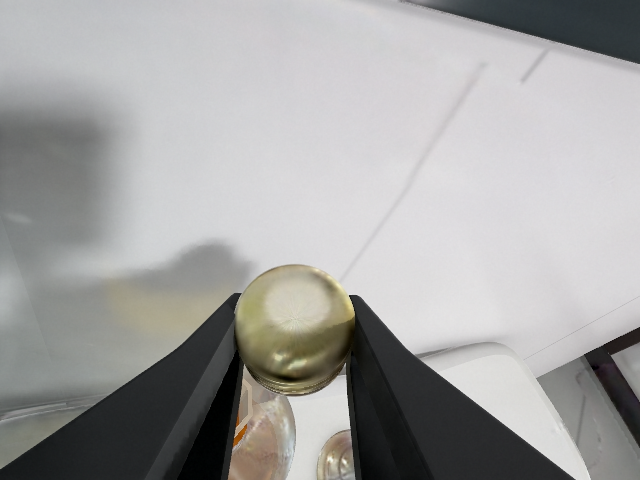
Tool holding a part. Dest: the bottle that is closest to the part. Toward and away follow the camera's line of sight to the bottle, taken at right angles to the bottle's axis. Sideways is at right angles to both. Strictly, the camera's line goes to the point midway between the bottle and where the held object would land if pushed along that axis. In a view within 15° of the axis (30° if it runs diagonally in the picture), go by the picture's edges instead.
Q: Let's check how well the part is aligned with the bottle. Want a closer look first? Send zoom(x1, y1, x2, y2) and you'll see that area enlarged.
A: zoom(140, 180, 440, 480)
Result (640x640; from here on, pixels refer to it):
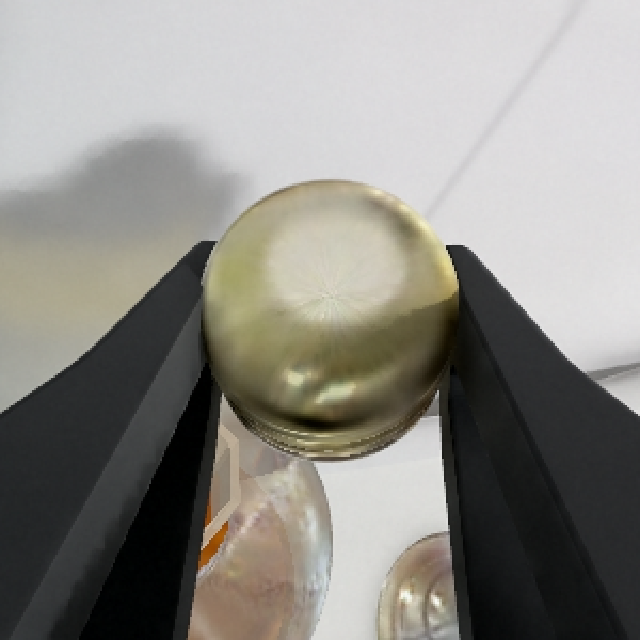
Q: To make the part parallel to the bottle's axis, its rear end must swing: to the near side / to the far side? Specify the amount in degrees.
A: 17° to the far side
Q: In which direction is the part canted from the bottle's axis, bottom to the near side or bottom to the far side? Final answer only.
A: far side
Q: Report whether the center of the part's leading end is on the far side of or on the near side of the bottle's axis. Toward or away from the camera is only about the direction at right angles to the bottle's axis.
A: far side
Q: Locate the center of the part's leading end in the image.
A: [331, 340]
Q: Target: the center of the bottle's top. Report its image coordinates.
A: [164, 473]
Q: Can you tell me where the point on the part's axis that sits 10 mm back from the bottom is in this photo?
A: [333, 319]
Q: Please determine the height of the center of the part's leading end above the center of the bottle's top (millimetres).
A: 35.0
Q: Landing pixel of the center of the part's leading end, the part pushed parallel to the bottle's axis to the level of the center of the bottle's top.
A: [264, 435]
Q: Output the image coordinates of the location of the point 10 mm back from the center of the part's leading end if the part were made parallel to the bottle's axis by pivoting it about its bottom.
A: [356, 304]
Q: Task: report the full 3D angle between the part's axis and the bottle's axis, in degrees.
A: 19
